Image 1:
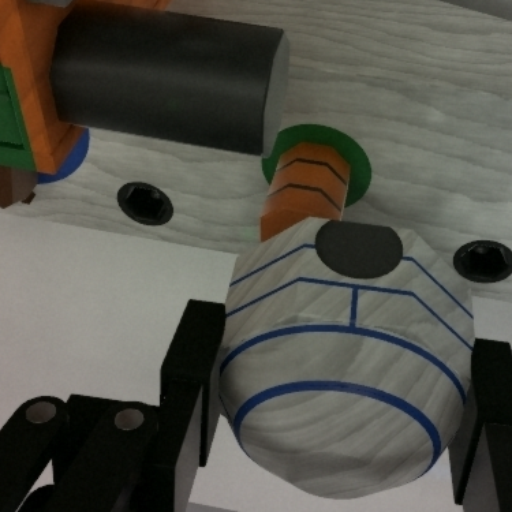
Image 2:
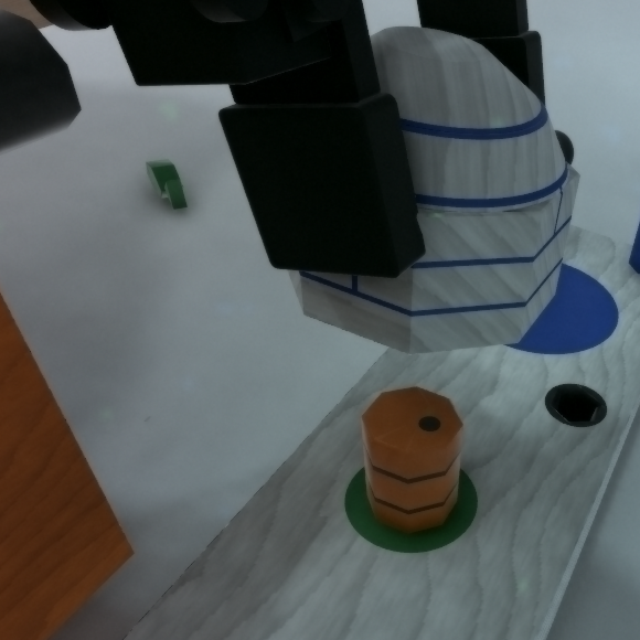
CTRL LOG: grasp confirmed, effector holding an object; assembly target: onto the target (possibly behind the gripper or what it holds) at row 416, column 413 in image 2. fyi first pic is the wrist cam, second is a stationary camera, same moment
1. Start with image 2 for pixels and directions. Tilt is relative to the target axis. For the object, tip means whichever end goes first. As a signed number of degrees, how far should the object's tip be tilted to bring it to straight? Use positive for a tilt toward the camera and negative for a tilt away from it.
-3.2°
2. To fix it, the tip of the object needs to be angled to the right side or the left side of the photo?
It needs to be angled to the right side.
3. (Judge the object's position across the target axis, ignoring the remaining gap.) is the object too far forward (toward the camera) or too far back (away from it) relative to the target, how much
too far back, 13 mm
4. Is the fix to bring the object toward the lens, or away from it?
Toward the lens, 13 mm.
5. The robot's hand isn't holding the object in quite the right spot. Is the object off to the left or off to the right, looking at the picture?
It's off to the right.
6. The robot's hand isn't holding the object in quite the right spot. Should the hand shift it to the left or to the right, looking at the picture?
It should shift it to the left.
